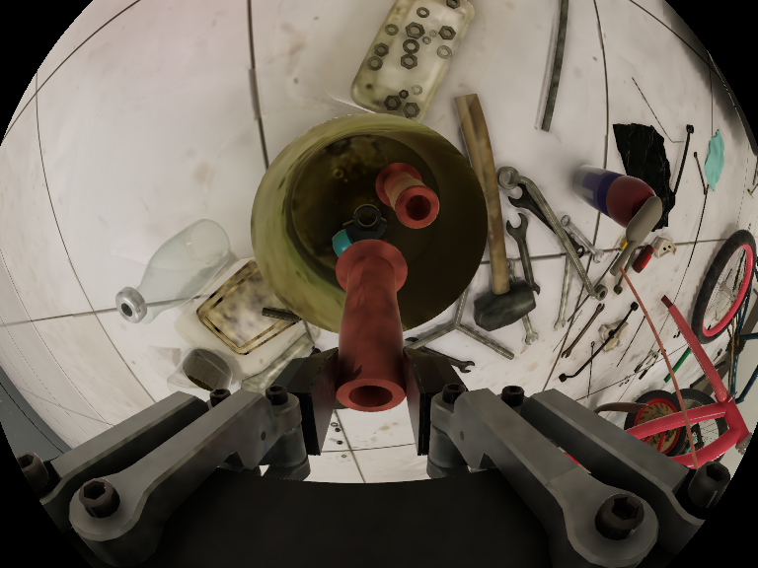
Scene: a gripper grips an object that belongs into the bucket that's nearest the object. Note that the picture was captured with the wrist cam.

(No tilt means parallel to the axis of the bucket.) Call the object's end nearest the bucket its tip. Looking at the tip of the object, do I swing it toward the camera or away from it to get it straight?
Away
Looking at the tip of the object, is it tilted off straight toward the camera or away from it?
Toward
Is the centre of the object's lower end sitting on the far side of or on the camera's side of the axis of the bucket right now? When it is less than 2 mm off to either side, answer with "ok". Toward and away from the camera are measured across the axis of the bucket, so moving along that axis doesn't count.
Far side
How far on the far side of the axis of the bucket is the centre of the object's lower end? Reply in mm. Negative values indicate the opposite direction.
11
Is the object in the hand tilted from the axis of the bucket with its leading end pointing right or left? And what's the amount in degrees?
4 degrees right
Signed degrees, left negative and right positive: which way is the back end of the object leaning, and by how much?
-4°
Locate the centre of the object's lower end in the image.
(371, 269)
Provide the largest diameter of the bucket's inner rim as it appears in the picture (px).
234
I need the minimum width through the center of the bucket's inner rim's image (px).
219
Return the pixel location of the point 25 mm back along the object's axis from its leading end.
(371, 295)
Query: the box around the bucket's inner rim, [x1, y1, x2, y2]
[252, 114, 485, 335]
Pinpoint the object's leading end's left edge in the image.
(336, 272)
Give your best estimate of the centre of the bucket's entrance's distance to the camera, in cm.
18.3 cm
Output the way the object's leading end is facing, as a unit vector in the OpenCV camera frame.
[-0.02, -0.60, 0.80]
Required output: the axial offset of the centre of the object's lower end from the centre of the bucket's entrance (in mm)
21
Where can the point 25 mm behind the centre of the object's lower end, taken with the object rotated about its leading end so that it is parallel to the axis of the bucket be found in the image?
(373, 291)
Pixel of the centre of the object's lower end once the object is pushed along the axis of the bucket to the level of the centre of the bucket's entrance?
(369, 255)
